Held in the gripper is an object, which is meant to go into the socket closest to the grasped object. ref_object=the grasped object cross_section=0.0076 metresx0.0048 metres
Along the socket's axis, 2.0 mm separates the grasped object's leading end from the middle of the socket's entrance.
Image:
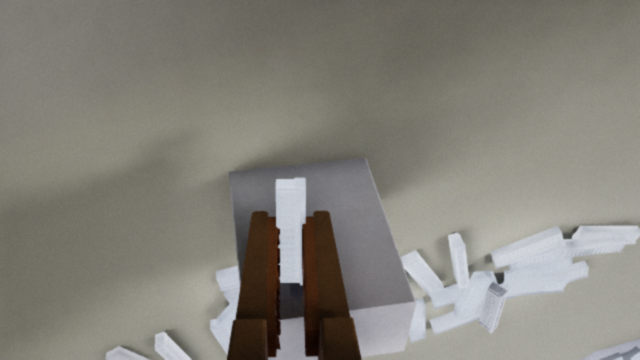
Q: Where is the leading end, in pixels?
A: (291, 280)
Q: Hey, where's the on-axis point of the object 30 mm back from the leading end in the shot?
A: (290, 185)
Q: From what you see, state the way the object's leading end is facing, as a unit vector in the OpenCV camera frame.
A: [-0.02, 0.88, 0.47]
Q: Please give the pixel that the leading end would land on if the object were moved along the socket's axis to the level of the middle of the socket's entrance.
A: (291, 284)
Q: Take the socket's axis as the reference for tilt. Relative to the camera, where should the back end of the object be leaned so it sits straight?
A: Toward the camera
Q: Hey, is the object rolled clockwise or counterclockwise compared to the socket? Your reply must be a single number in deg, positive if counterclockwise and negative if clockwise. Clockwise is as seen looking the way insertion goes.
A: -9
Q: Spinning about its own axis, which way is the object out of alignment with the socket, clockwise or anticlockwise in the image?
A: It's out clockwise.
